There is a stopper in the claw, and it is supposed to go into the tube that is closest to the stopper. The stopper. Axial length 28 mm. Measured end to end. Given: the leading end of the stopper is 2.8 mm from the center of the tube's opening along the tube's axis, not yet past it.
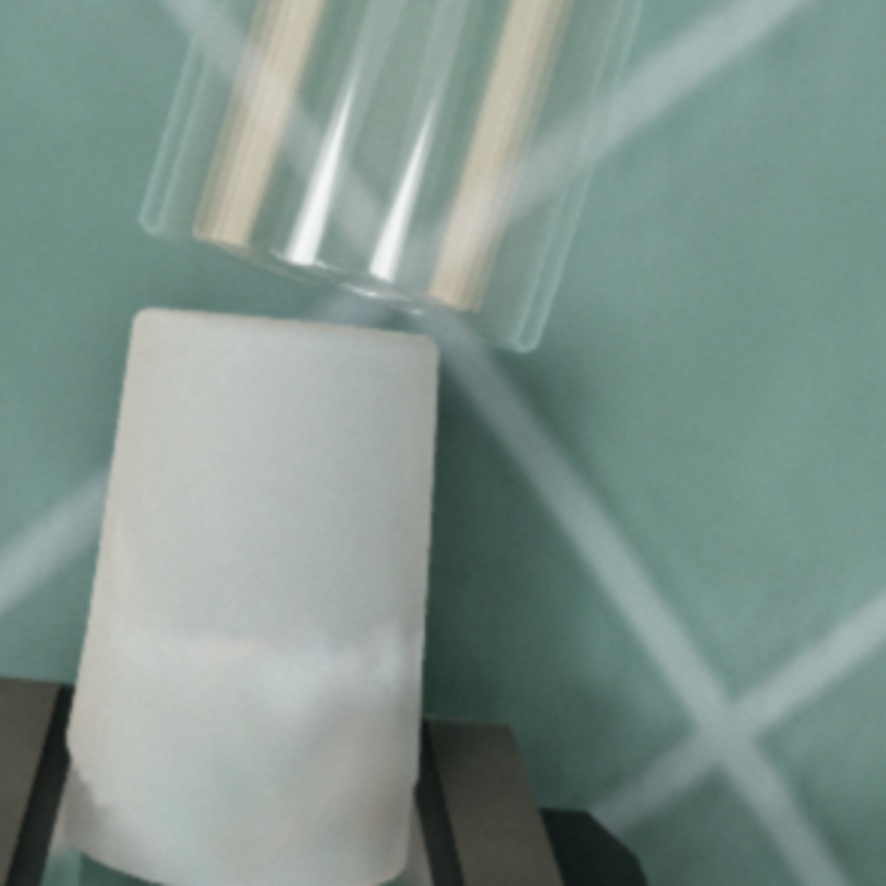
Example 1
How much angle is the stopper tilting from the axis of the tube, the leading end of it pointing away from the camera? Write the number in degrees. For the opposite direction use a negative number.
3.0
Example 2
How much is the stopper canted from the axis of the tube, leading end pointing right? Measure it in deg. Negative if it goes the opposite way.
-11.8
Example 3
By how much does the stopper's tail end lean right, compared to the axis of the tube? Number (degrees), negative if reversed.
11.8
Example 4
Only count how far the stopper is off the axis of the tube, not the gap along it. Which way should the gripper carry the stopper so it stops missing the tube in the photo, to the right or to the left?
It should carry it to the right.
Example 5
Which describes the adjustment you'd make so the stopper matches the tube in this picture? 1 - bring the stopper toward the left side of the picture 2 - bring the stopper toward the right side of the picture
2
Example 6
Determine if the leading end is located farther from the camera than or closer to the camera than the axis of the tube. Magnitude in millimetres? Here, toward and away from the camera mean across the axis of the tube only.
Unclear from this view: probably between 3.0 mm closer and 12.0 mm farther. I'd look again from closer, or from another side.
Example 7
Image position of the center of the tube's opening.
[337, 285]
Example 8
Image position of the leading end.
[287, 321]
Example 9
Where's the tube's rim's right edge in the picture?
[517, 344]
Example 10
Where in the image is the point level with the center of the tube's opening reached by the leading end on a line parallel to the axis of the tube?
[303, 269]
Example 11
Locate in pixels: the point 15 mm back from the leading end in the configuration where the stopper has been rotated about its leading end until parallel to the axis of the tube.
[203, 589]
